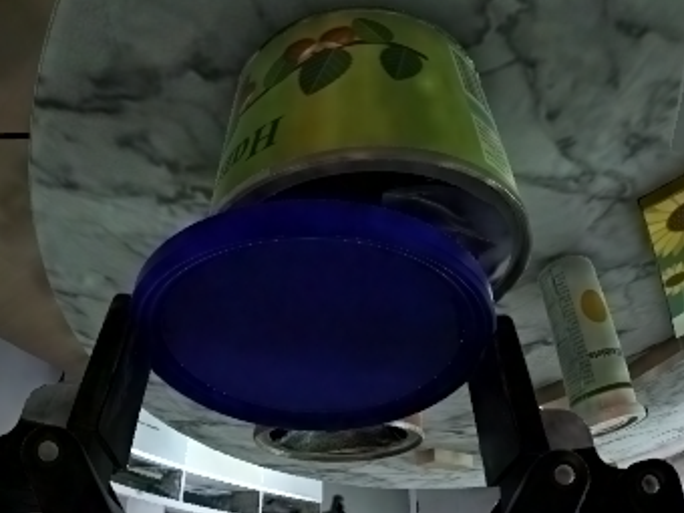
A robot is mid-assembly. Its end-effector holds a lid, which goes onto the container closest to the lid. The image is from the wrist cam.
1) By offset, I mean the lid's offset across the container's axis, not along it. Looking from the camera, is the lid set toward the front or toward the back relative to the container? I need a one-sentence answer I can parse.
It is set toward the back.

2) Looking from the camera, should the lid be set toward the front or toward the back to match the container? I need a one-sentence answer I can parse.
It should be set toward the front.

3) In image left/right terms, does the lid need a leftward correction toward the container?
No

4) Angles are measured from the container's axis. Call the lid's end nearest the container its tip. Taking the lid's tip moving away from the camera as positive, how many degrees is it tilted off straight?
7.9°
